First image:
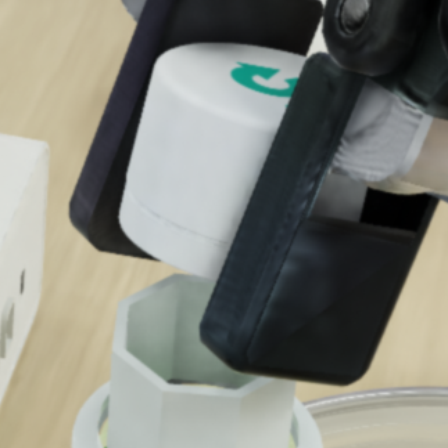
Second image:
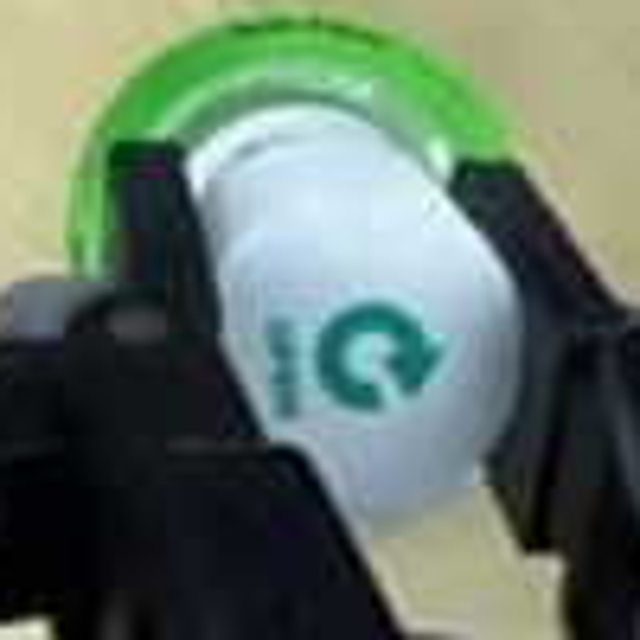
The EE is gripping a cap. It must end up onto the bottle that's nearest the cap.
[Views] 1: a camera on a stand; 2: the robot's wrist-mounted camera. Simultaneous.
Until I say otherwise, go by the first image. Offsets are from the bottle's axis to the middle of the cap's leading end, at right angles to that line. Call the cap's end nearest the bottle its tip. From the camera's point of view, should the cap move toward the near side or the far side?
Toward the near side.

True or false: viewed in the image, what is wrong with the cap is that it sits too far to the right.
True

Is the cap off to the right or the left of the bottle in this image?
The right

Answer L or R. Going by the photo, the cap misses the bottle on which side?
R

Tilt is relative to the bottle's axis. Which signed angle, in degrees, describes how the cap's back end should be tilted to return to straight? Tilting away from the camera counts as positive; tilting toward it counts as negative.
-16°

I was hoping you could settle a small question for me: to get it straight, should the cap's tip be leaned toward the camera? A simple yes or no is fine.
No

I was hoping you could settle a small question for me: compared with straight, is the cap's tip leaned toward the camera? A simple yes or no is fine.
Yes

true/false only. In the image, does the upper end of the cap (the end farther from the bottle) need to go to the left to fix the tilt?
true

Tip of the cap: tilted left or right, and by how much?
Left by 8°
